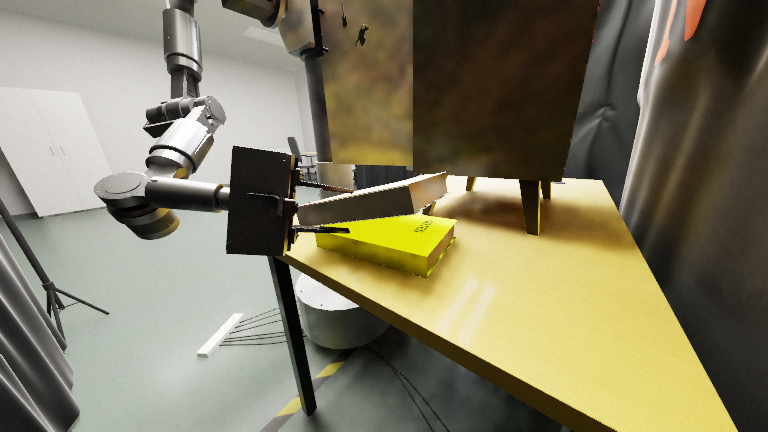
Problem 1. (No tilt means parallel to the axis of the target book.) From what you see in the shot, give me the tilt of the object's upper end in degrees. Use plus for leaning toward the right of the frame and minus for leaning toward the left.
-11°
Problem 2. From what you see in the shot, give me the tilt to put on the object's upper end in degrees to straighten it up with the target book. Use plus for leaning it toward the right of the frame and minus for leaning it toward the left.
11°
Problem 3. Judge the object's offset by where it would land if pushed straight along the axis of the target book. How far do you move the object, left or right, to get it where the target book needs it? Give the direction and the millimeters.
20.3 mm right
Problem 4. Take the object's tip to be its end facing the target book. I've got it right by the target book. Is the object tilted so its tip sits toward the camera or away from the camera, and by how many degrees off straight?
Tip toward the camera, 9°
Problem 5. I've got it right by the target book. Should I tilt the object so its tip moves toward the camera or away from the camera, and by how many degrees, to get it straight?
Tip away from the camera, 9°
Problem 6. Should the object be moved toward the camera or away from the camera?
away from the camera
